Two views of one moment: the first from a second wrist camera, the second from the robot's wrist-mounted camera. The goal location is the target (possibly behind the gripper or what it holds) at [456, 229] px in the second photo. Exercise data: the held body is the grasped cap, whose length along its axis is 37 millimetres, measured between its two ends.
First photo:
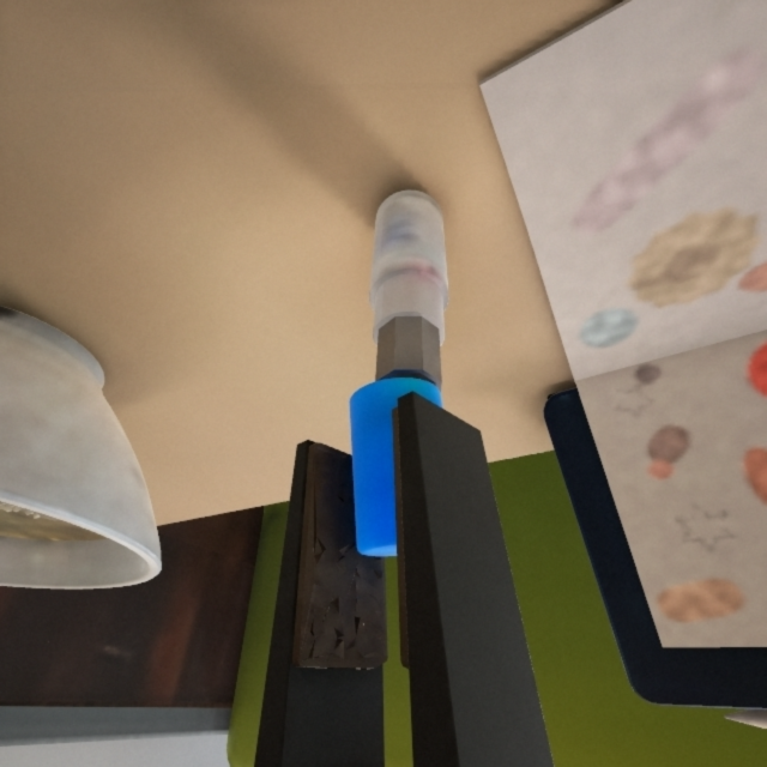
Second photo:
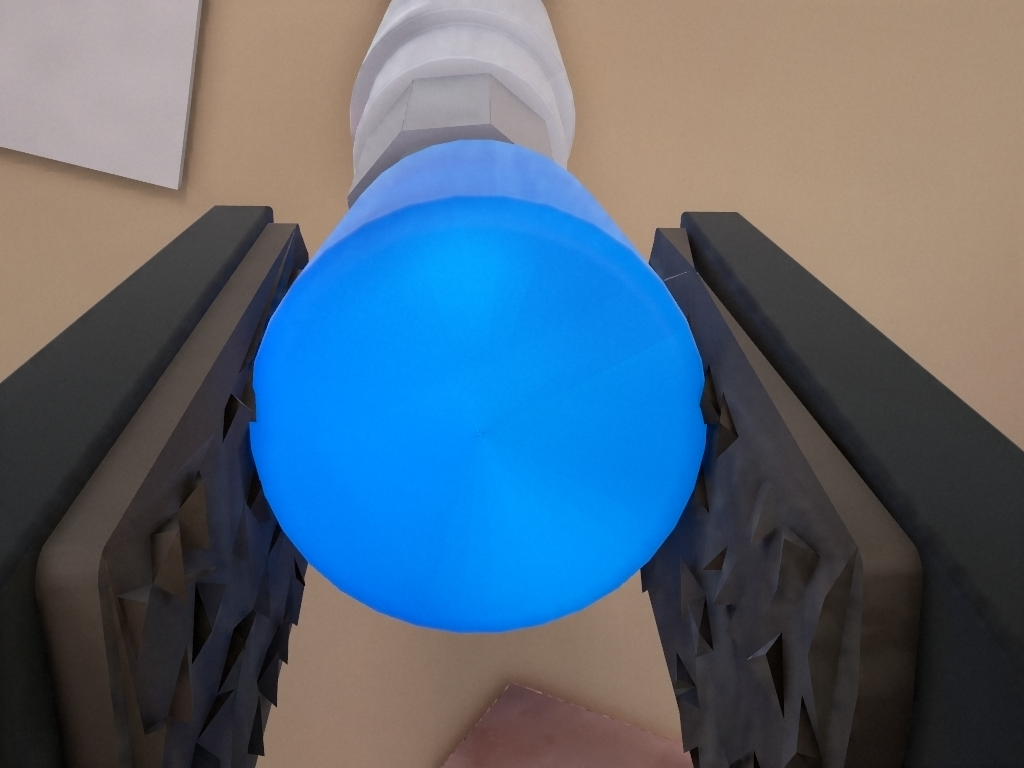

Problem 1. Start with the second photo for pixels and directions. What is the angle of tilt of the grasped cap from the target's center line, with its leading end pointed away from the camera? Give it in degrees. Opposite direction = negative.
+11
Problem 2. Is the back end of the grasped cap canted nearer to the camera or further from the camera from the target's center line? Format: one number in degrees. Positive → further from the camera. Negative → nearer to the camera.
-11
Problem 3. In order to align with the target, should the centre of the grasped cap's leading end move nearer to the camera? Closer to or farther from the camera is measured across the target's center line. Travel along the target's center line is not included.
yes
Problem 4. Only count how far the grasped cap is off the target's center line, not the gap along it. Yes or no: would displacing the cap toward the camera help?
Yes
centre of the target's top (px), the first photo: [408, 389]
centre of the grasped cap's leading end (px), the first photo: [394, 399]
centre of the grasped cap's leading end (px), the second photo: [477, 286]
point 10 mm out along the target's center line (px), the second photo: [453, 274]
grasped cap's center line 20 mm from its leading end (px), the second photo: [478, 348]
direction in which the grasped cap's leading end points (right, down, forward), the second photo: [-0.03, -0.29, 0.96]
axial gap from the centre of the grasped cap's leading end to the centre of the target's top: 4.2 mm
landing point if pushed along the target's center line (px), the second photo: [477, 267]
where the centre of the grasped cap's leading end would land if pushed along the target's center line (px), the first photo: [395, 386]
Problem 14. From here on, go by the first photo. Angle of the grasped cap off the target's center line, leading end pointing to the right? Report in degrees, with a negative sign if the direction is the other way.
-7
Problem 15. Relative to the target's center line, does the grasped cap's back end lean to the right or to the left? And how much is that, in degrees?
right, 7 degrees
